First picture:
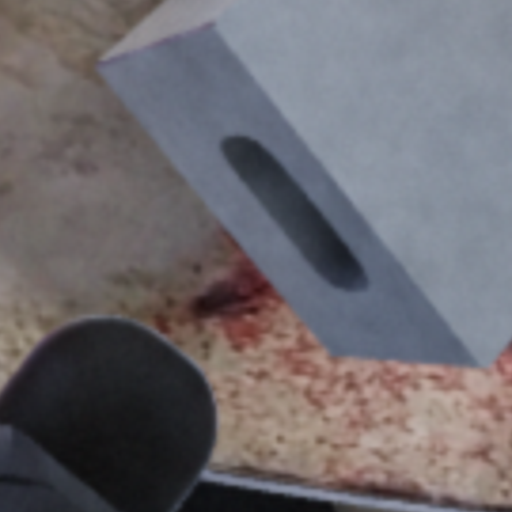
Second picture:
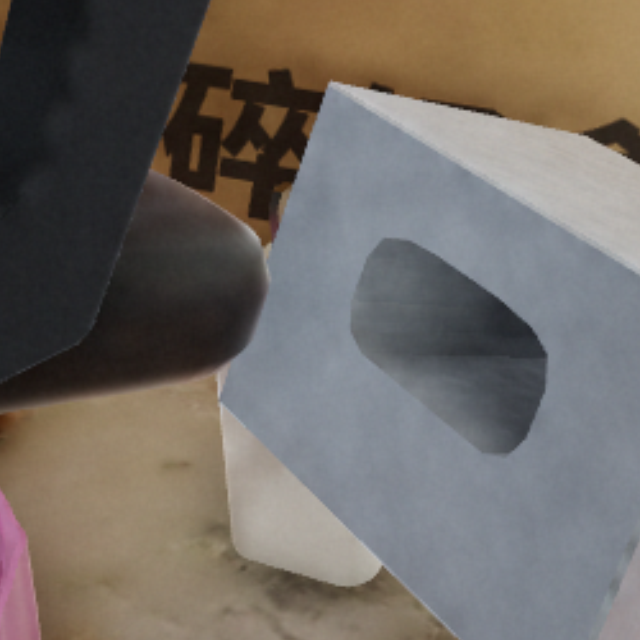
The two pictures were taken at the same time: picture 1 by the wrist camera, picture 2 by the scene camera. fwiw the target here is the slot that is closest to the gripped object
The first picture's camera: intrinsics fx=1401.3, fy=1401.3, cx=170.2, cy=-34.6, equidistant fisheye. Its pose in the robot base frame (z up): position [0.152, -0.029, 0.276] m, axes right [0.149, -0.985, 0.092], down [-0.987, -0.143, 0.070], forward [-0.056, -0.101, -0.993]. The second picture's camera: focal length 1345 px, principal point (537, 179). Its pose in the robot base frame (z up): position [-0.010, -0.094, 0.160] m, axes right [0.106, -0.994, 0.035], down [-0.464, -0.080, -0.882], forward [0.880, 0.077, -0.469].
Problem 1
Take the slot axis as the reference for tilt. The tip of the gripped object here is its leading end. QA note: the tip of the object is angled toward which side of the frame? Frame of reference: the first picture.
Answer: Left
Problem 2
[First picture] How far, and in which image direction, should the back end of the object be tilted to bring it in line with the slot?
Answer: 8° to the left
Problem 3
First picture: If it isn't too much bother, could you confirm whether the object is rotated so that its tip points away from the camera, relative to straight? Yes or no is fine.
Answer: No
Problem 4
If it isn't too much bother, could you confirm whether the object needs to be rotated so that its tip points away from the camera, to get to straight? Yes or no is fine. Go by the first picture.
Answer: Yes
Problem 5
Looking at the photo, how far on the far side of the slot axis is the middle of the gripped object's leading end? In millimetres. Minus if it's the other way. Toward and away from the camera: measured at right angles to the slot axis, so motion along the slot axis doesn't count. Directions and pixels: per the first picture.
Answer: -7
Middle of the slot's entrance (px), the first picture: (295, 215)
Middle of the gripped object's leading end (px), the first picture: (169, 344)
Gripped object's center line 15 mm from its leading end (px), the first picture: (103, 432)
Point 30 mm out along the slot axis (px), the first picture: (158, 356)
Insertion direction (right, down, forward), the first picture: [0.67, -0.59, 0.44]
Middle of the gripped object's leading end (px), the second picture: (213, 252)
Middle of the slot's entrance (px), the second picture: (442, 338)
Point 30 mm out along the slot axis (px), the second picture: (201, 329)
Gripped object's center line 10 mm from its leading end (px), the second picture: (122, 258)
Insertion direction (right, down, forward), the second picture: [0.67, 0.11, 0.73]
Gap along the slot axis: 30 mm
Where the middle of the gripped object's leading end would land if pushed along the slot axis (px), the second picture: (449, 273)
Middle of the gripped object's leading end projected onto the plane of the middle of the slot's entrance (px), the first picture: (308, 201)
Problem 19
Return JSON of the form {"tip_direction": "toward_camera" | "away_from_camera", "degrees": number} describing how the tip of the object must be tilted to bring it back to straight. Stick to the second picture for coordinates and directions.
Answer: {"tip_direction": "toward_camera", "degrees": 8}
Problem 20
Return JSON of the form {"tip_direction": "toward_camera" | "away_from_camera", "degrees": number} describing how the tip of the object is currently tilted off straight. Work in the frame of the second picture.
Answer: {"tip_direction": "away_from_camera", "degrees": 8}
